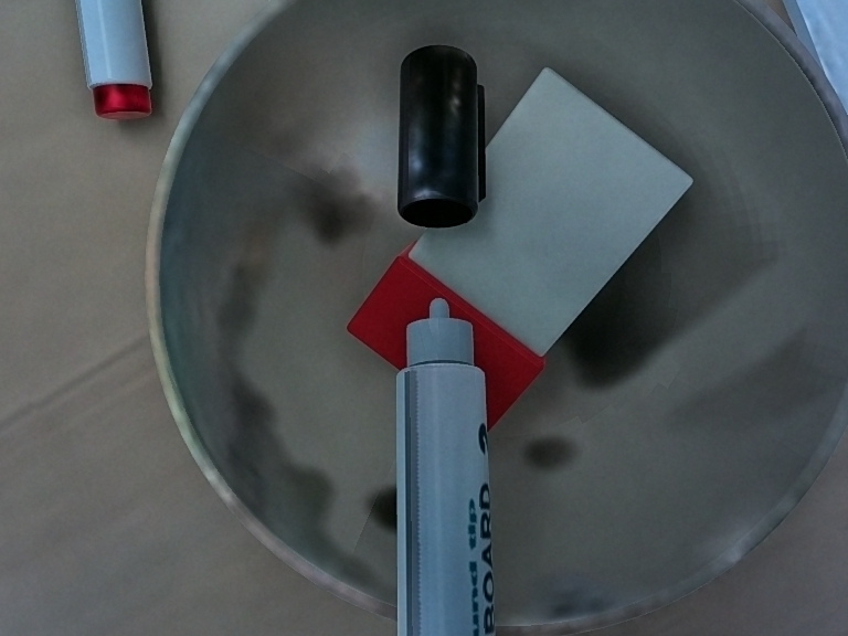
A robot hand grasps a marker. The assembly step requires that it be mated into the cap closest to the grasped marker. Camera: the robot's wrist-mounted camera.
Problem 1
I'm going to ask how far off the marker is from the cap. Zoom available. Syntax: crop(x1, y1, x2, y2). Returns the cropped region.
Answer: crop(150, 150, 570, 570)
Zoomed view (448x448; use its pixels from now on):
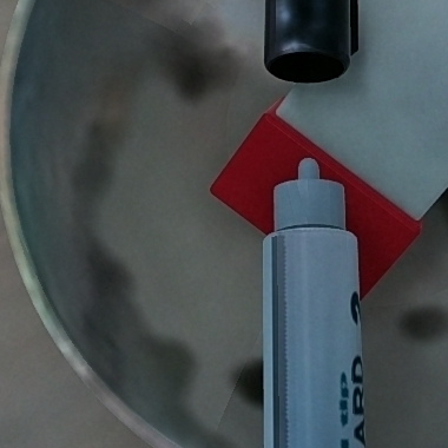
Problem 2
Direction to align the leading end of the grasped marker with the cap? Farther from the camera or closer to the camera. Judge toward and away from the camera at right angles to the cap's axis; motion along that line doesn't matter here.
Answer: farther
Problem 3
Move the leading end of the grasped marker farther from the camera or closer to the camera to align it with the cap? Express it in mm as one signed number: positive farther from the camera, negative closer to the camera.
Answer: 2
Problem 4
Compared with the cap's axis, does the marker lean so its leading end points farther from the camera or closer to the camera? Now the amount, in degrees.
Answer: 1° farther
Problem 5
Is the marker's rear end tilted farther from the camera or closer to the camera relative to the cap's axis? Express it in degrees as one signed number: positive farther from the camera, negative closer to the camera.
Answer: -1
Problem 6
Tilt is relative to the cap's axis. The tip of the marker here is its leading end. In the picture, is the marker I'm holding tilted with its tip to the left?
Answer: Yes
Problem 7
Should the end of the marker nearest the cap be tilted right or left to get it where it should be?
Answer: right
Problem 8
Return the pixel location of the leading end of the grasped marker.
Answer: (308, 158)
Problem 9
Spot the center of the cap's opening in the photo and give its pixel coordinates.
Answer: (307, 68)
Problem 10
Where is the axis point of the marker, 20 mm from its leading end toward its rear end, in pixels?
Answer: (311, 279)
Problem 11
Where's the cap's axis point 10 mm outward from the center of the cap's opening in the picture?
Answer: (306, 123)
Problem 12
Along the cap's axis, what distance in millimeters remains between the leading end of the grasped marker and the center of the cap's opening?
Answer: 17 mm
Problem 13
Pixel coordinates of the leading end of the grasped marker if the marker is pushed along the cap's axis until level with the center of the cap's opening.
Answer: (308, 64)
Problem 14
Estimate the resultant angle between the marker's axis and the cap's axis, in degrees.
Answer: 2
